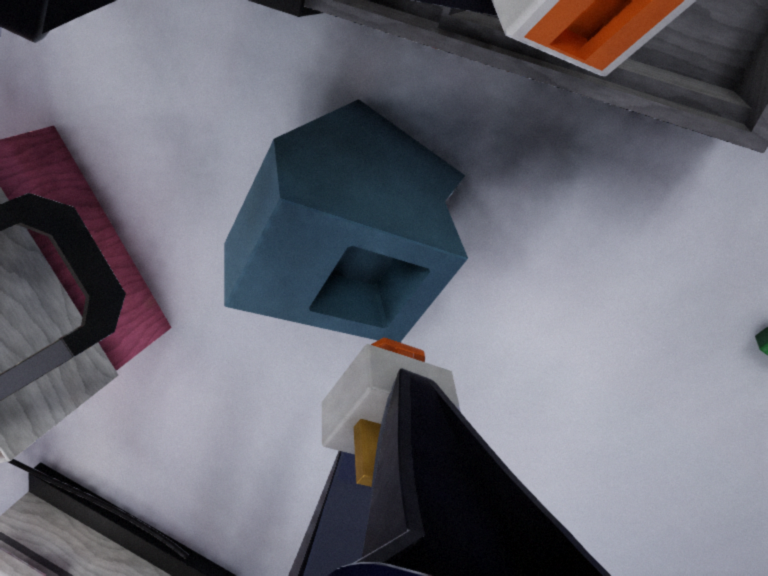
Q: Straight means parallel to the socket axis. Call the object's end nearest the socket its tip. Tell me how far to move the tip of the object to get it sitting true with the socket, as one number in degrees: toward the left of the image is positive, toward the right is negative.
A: 5.3°
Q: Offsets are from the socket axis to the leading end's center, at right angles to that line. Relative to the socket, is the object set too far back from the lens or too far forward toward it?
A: Too far back from the lens, 6.7 mm.
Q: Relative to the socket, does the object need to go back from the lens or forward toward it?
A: Forward toward the lens, 6.7 mm.
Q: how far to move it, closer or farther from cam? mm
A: closer, 6.7 mm
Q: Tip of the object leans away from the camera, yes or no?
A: Yes
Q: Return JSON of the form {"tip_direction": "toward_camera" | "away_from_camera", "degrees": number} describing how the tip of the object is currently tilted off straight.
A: {"tip_direction": "away_from_camera", "degrees": 4.8}
